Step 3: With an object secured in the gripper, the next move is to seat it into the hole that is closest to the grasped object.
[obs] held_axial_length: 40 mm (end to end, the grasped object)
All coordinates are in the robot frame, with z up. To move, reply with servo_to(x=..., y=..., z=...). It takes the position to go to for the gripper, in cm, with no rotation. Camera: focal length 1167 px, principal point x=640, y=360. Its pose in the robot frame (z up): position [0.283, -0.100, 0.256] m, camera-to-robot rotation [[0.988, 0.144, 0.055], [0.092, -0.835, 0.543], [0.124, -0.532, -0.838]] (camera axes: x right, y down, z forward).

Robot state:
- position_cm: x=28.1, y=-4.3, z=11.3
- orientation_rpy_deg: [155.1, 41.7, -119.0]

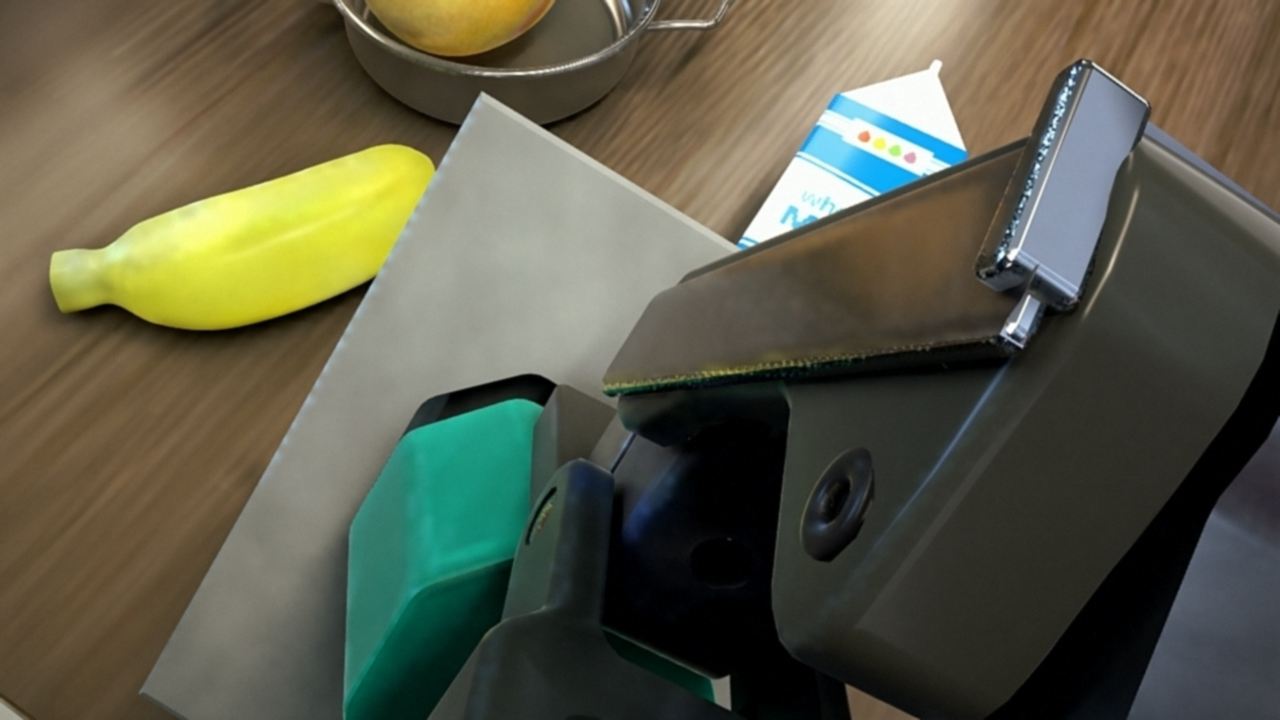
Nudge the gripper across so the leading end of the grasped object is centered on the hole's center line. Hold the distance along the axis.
servo_to(x=28.2, y=-4.3, z=11.3)
